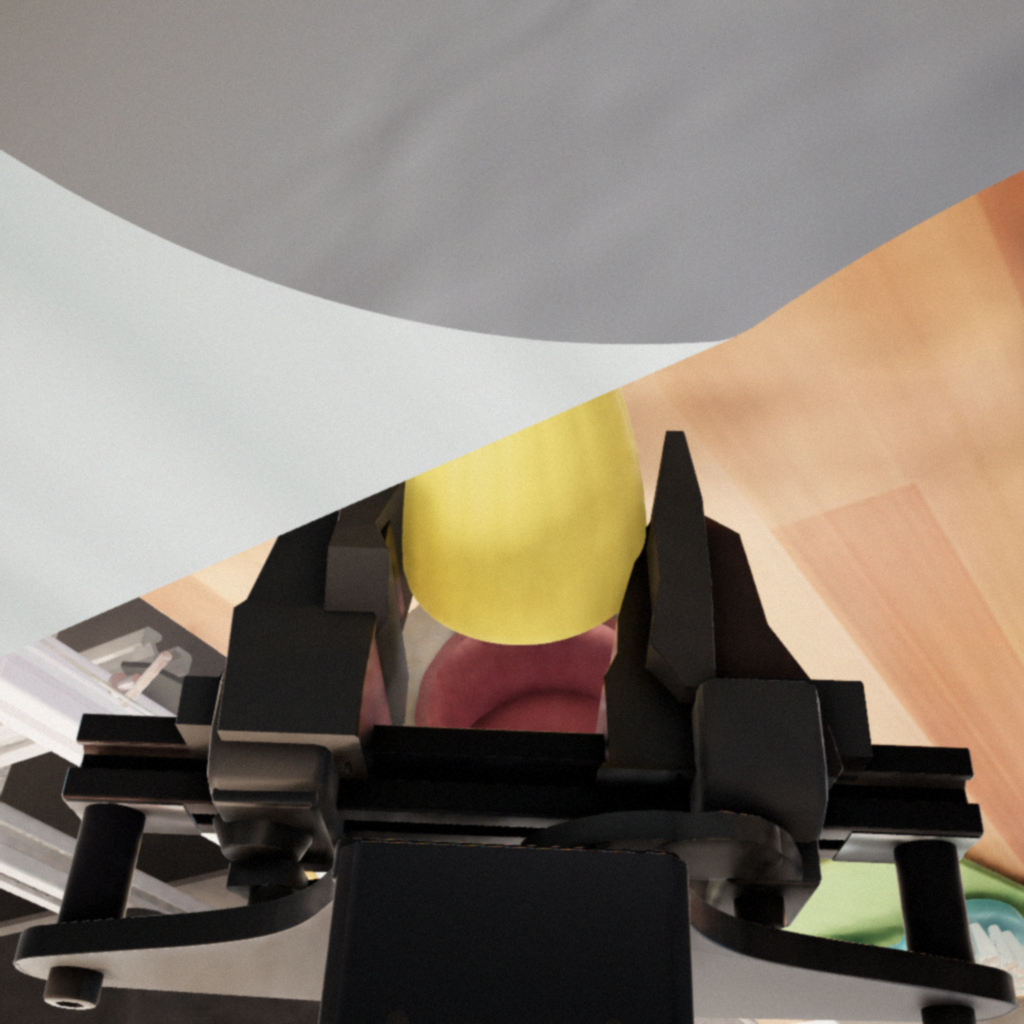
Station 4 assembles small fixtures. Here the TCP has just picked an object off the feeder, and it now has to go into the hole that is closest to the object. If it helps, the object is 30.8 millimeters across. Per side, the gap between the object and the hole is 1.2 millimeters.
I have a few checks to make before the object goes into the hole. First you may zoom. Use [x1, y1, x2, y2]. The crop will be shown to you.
[270, 440, 790, 960]
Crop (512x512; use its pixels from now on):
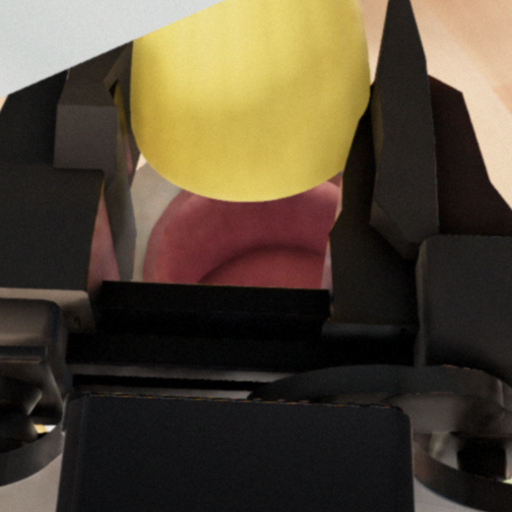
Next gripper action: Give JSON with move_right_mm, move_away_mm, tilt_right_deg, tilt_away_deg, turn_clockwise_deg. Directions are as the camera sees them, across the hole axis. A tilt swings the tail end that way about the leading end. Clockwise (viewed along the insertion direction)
{"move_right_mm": 0.3, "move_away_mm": -3.8, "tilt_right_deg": -1, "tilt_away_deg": -10, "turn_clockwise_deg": 0}
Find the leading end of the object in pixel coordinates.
[252, 124]
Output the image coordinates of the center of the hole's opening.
[268, 261]
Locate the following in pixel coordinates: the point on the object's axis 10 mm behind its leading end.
[248, 66]
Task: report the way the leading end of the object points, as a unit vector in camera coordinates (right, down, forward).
[0.06, 0.76, 0.65]
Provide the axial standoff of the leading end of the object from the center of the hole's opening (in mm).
28.6 mm
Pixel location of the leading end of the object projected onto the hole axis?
[257, 148]
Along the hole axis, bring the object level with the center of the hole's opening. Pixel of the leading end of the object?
[263, 239]
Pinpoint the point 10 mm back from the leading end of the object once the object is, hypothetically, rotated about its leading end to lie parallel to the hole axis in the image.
[247, 76]
